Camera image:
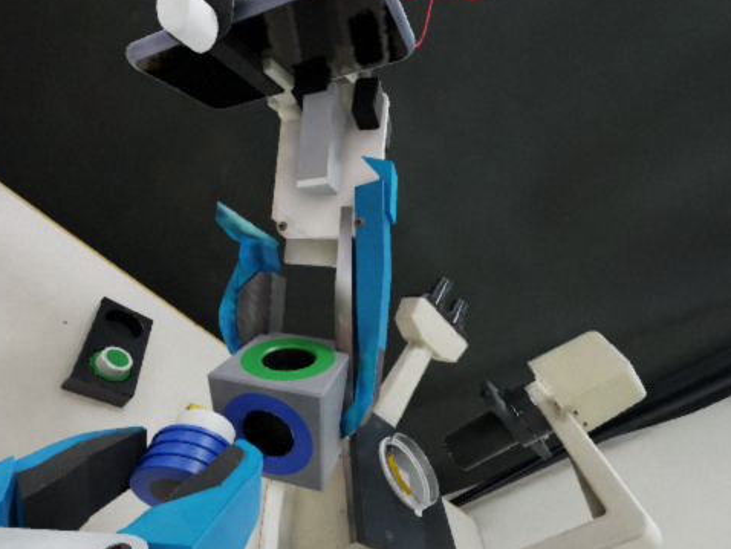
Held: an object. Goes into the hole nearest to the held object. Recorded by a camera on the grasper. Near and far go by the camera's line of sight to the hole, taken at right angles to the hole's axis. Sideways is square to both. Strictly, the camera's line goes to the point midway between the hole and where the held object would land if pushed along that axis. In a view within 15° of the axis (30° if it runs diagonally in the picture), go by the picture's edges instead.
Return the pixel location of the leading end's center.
[206, 427]
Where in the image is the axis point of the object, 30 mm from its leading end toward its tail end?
[183, 476]
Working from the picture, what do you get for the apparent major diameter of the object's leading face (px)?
61 px
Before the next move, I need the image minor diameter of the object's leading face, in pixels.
36 px
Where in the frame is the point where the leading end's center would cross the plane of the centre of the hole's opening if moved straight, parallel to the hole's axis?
[223, 410]
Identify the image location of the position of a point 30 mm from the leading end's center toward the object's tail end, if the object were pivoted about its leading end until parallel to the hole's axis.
[167, 465]
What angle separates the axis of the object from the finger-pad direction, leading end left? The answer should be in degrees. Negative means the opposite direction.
1
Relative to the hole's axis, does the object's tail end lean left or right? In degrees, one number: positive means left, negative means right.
-18
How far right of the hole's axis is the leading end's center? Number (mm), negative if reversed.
-28.1
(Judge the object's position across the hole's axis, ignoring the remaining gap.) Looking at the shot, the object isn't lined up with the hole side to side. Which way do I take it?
Right
